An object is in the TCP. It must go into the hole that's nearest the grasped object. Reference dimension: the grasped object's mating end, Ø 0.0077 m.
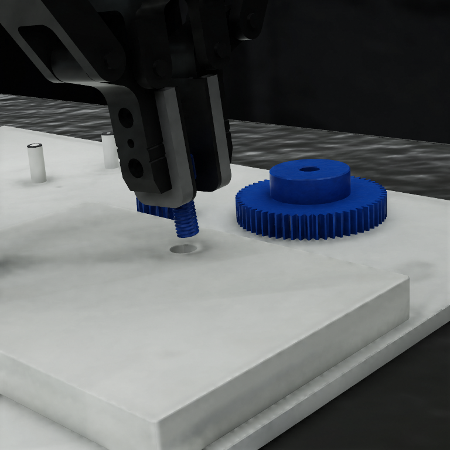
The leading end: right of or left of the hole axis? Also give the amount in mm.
Right, 1.9 mm
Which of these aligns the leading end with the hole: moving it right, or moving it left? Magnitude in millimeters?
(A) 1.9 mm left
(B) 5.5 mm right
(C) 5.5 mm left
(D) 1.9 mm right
A
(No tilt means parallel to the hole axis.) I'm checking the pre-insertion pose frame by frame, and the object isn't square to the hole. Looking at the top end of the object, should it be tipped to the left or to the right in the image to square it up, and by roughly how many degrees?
To the right, about 6°
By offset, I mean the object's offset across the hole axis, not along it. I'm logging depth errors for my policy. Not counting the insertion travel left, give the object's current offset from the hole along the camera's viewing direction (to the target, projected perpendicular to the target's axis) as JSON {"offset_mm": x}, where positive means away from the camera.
{"offset_mm": 2.1}
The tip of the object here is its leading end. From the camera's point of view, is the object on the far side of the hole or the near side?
The far side
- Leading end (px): (188, 233)
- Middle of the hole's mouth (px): (183, 248)
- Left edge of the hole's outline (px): (169, 249)
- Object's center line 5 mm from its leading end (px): (185, 219)
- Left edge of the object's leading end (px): (176, 235)
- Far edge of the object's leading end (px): (187, 229)
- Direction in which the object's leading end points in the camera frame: [0.15, 0.93, 0.33]
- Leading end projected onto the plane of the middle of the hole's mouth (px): (189, 245)
